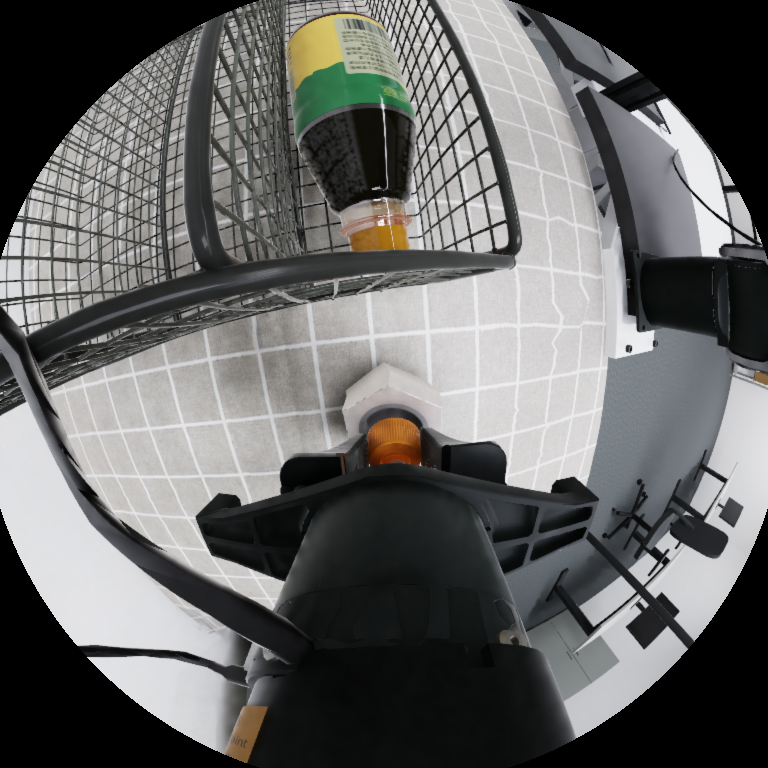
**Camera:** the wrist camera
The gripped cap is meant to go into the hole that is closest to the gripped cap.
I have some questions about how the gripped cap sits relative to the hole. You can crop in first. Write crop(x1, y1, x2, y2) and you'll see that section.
crop(320, 370, 440, 490)
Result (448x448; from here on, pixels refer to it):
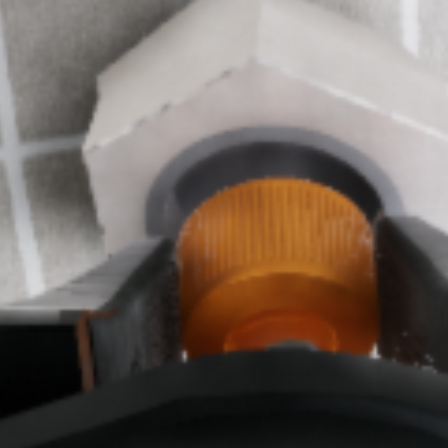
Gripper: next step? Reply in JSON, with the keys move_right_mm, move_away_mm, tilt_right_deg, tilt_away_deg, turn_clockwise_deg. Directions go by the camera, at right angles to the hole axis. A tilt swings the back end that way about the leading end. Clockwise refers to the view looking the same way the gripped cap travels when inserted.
{"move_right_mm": -0.3, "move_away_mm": 1.8, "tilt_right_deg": -6, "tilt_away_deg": 2, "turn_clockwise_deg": 0}
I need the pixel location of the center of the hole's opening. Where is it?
(274, 229)
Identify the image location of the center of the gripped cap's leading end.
(275, 252)
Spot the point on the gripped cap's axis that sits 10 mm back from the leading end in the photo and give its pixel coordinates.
(278, 296)
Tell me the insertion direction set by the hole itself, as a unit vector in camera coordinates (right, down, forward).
[0.08, -0.55, 0.83]
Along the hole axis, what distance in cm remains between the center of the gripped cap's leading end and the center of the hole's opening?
0.72 cm
